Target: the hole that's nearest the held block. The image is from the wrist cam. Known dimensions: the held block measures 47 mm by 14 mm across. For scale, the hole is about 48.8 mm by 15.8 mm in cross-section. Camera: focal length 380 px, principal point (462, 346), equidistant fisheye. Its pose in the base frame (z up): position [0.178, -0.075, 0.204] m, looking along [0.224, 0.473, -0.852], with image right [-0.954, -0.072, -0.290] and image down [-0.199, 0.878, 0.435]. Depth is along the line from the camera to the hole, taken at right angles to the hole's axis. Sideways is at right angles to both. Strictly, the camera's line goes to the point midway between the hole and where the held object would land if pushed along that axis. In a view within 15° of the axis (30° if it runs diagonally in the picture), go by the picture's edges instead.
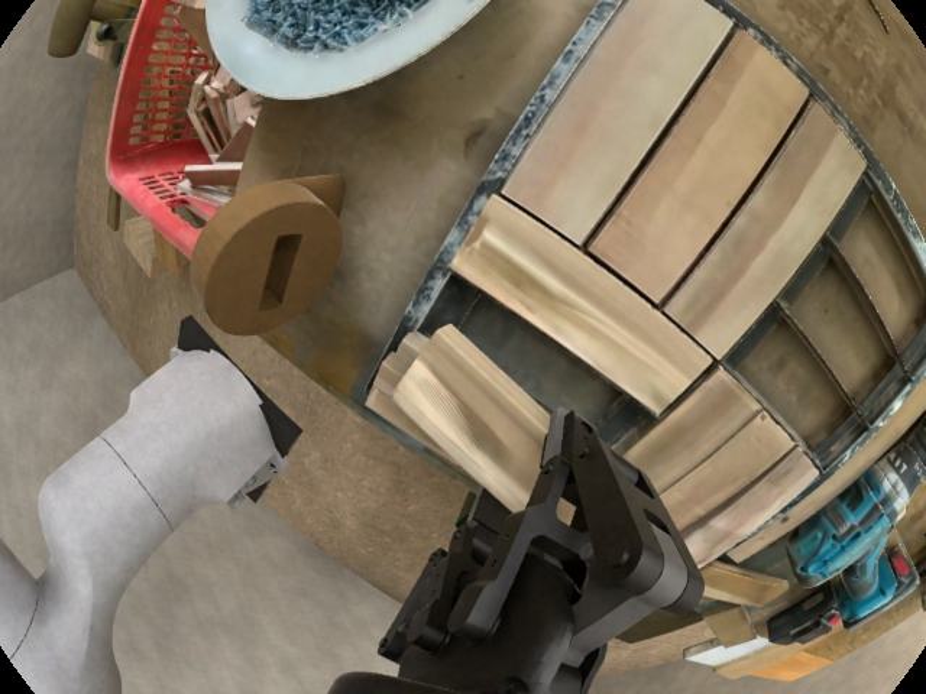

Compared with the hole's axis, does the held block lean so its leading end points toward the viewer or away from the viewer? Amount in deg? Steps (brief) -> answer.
If it were straight, the held block would be seen about 74° from end-on
It's seen about 78° from end-on
Its back end leans 78 - 74 = 4° away from the viewer, so its leading end points toward the viewer
So: 4° toward
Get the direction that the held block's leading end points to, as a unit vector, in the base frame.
[0.86, -0.47, -0.21]
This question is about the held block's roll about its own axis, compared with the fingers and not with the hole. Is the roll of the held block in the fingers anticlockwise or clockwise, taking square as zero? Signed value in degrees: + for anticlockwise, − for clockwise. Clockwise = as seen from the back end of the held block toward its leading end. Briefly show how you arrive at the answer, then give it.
Across its leading end, its midline runs from (396, 392) to (444, 325)
Square in the fingers, that would run from (397, 392) to (443, 326)
So it's rolled about 2° clockwise
So: -2
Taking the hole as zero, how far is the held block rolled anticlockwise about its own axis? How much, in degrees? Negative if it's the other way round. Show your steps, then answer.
Across its leading end, its midline runs from (396, 392) to (444, 325)
Matched to the hole, that would run from (398, 391) to (442, 326)
So it's rolled about 4° clockwise
So: -4
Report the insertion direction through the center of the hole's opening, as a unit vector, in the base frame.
[0.86, -0.42, -0.27]
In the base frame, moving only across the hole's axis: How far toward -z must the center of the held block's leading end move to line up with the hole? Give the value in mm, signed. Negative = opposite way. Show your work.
Move toward the bottom of the picture ≈ 20.6 mm, along [0.49, 0.58, 0.65]
Move away from the viewer ≈ -13.2 mm, along [0.12, 0.69, -0.71]
z: 20.6 × 0.65 + -13.2 × -0.71 = 22.8 mm
So: -22.8
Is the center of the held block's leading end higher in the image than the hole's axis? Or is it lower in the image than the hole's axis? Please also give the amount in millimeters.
20.6 mm higher
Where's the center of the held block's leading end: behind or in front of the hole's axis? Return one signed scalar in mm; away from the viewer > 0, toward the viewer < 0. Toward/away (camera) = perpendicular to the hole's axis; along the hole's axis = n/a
13.2
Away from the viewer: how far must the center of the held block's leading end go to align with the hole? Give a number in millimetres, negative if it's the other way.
-13.2
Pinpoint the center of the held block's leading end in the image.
(418, 361)
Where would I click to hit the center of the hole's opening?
(278, 274)
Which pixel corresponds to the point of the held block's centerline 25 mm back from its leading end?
(456, 398)
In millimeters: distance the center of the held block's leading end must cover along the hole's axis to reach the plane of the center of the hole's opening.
84.4 mm
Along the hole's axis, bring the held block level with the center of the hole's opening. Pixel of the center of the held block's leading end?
(316, 259)
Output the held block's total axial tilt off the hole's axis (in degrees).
4
